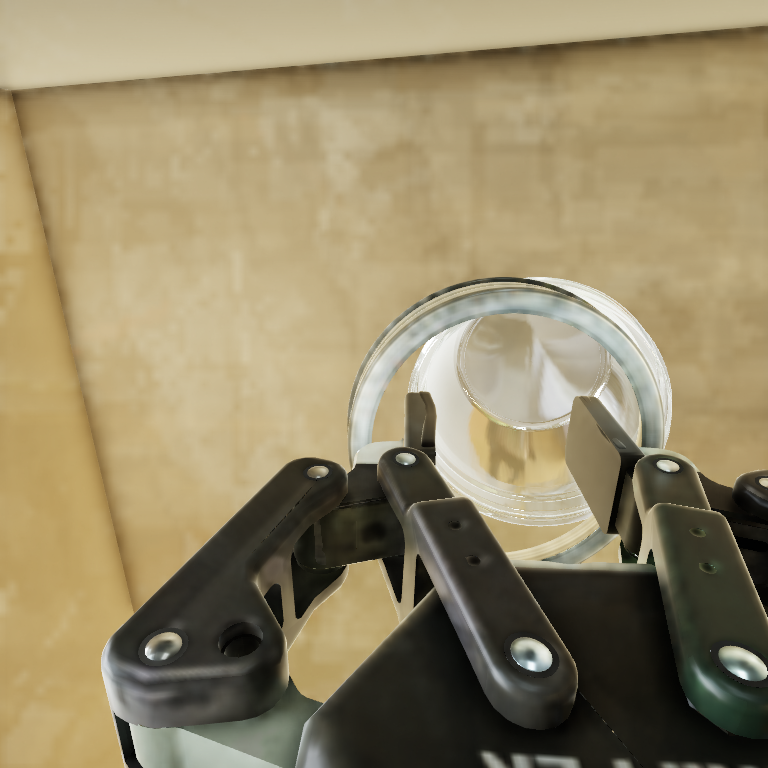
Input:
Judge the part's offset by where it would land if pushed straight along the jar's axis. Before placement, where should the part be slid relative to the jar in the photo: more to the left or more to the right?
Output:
It should be slid more to the right.

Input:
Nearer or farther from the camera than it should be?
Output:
nearer

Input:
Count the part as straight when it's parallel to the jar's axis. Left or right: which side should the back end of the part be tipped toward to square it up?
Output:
Left

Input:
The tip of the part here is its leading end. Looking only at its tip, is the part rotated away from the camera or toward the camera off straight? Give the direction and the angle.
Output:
Away from the camera, 5°

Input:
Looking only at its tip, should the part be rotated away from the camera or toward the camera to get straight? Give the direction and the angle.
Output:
Toward the camera, 5°
